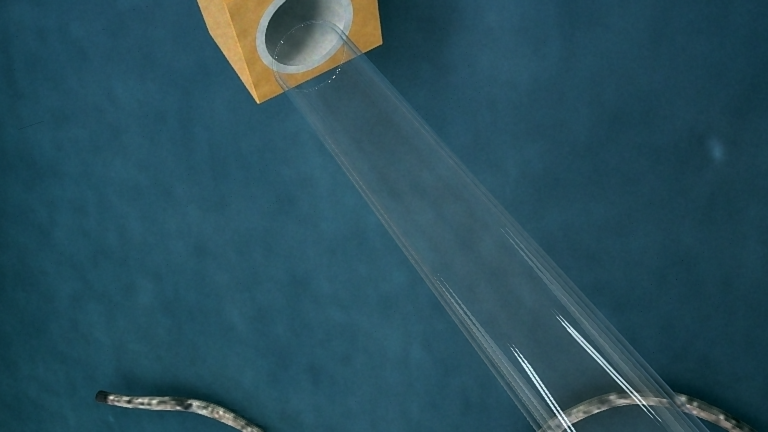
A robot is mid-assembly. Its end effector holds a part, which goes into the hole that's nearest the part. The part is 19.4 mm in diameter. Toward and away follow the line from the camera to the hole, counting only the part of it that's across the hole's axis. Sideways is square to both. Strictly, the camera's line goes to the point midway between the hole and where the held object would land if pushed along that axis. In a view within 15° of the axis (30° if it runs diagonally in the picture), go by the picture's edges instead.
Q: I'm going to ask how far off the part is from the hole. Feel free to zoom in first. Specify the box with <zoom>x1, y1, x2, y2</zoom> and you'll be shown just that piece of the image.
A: <zoom>70, 0, 470, 400</zoom>
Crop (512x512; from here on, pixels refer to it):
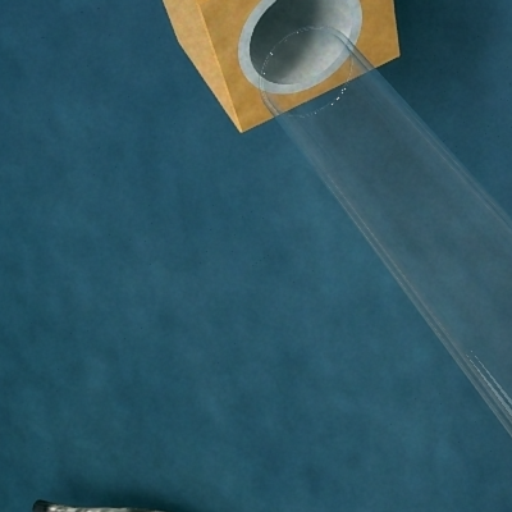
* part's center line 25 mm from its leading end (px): (369, 148)
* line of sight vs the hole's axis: 44.4 deg
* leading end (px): (306, 72)
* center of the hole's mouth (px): (301, 37)
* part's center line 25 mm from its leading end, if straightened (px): (374, 158)
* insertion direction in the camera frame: [-0.51, -0.69, 0.51]
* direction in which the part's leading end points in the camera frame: [-0.48, -0.64, 0.60]
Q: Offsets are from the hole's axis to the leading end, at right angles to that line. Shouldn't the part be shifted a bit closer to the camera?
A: Yes
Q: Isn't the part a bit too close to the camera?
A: No
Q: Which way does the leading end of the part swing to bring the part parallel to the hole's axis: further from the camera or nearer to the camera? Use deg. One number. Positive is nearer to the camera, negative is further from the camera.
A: 6.0
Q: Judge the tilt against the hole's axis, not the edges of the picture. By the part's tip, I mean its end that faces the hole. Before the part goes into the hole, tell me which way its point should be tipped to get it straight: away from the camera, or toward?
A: Toward
